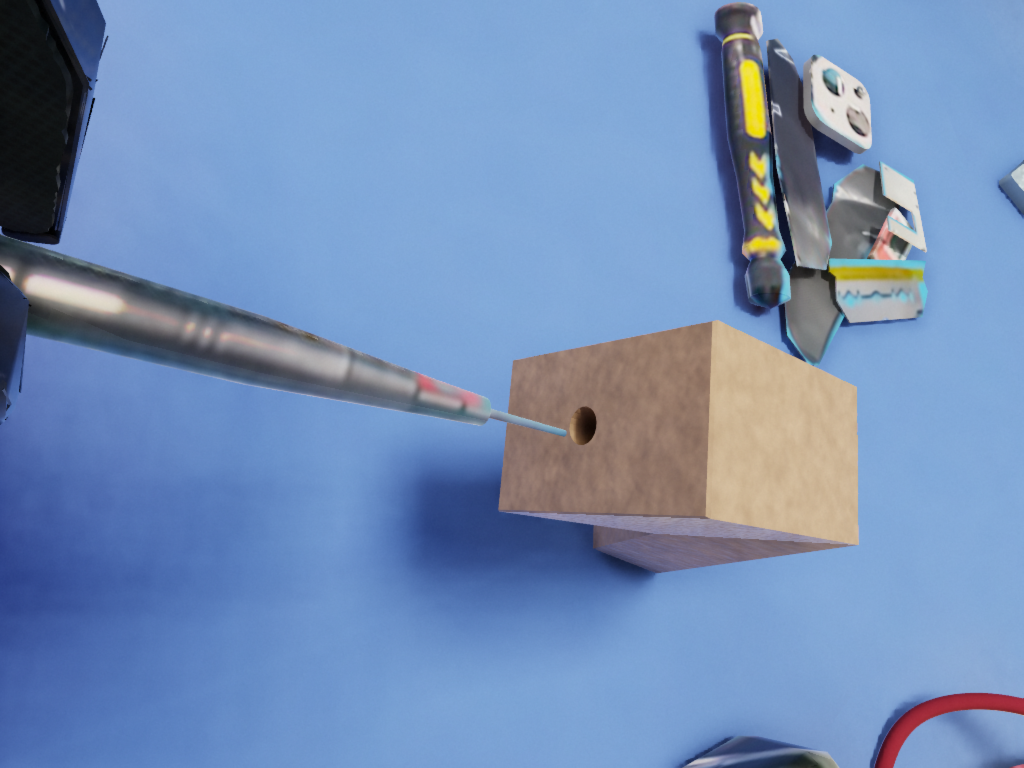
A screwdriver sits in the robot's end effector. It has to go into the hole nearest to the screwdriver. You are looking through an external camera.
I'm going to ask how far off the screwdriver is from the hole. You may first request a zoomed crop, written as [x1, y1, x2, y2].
[450, 350, 650, 550]
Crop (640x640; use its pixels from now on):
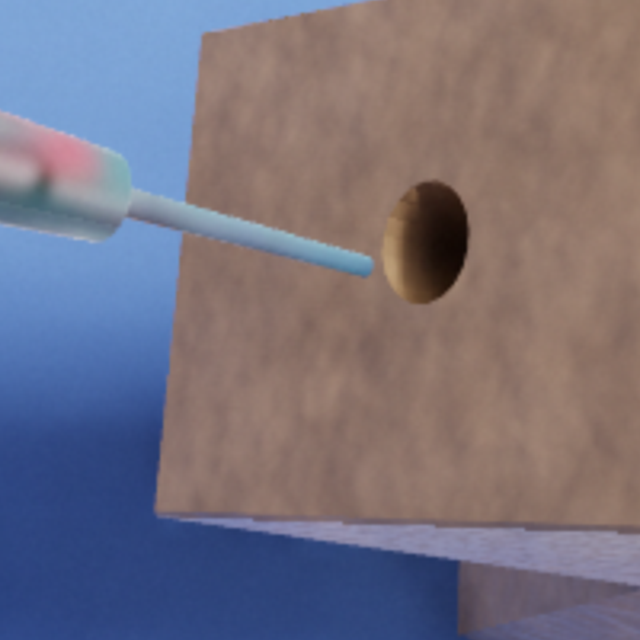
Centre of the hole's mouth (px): [425, 242]
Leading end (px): [365, 267]
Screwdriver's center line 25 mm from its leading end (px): [14, 172]
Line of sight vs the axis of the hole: 45 deg
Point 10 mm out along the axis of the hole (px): [297, 208]
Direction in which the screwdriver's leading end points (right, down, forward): [0.74, 0.23, 0.64]
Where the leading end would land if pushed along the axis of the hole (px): [394, 274]
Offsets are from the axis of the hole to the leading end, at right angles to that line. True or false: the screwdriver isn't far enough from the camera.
False
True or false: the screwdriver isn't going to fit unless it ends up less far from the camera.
True
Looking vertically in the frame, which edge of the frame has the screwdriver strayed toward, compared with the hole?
The bottom edge
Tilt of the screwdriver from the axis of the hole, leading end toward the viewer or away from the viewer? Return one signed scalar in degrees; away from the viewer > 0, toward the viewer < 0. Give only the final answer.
0
